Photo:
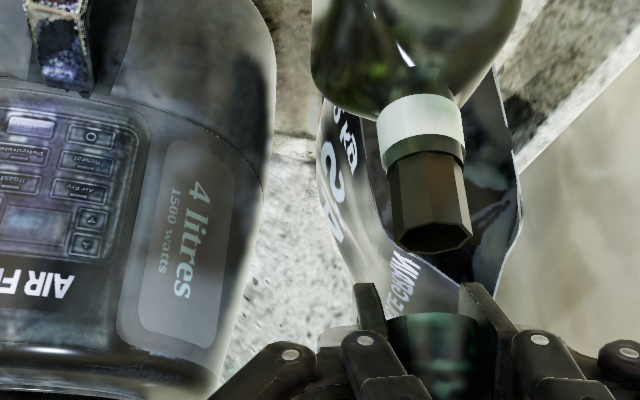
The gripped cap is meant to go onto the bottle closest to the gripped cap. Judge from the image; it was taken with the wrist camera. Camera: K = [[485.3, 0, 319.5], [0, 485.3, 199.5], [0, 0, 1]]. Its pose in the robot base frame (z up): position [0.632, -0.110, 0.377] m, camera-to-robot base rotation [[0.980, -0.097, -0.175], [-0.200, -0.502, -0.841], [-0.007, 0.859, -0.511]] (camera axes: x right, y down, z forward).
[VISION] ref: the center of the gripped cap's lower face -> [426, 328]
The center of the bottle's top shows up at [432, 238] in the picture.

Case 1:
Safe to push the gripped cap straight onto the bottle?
No. Shift the gripped cap 5.3 mm right. Then slide it straight on.
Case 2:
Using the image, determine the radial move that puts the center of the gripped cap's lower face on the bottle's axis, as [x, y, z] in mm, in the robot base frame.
[5.2, 1.3, 0.0]
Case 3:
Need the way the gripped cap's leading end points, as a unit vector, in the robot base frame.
[-0.01, -0.01, -1.00]
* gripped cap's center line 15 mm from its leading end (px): [432, 379]
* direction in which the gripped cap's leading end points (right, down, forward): [0.00, -0.86, 0.52]
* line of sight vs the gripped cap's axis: 74 deg
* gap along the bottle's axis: 29.2 mm
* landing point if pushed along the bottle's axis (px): [417, 241]
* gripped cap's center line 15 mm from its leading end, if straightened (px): [431, 379]
